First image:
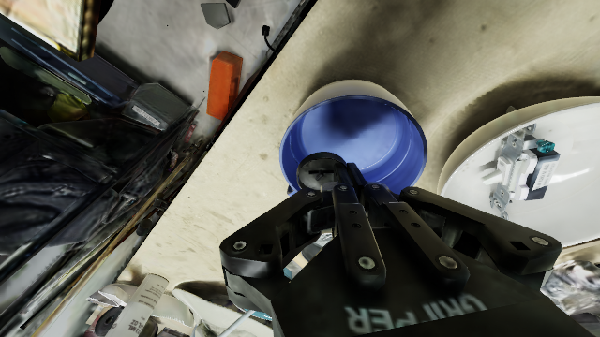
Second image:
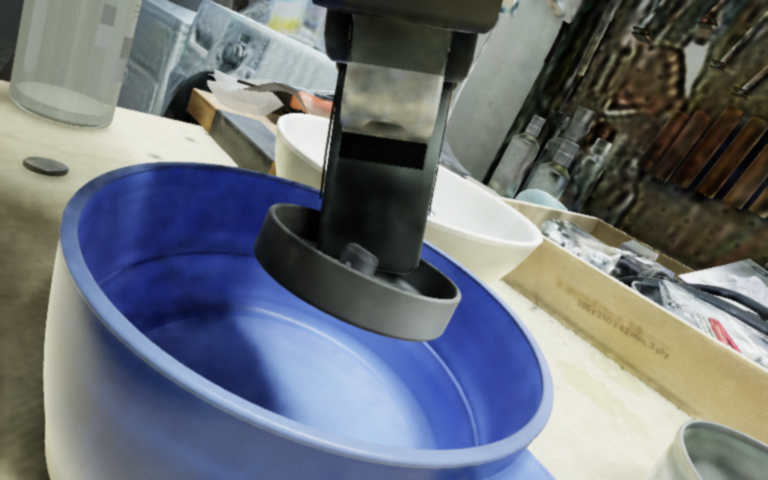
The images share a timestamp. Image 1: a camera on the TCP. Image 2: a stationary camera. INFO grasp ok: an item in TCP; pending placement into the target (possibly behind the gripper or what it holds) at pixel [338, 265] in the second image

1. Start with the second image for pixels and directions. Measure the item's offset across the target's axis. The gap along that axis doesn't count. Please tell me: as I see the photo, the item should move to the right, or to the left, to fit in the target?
To the left
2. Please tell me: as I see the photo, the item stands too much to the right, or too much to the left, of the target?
Too much to the right
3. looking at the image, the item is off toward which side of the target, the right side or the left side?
the right side
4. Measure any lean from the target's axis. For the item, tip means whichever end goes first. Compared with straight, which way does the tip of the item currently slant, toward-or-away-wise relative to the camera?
Toward the camera
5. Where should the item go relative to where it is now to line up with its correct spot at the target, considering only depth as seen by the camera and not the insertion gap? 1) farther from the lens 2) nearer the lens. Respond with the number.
1
